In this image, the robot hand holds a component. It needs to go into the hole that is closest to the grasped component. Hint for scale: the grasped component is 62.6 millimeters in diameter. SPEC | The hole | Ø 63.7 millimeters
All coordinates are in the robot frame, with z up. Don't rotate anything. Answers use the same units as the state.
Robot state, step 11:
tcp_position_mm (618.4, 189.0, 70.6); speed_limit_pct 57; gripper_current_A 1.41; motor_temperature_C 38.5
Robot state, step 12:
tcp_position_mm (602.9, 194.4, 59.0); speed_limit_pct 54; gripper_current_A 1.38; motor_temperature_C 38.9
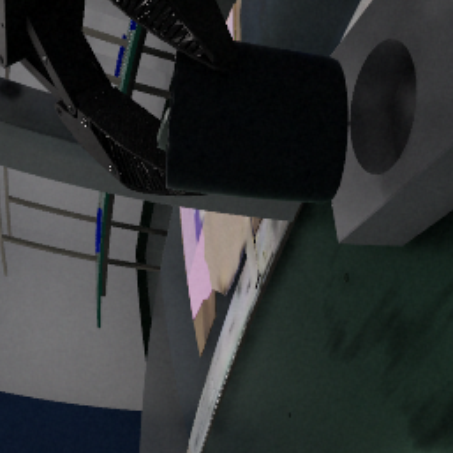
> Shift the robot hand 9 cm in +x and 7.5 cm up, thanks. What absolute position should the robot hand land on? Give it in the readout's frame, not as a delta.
(692.9, 194.4, 134.0)
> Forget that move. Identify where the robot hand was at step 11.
(618.4, 189.0, 70.6)
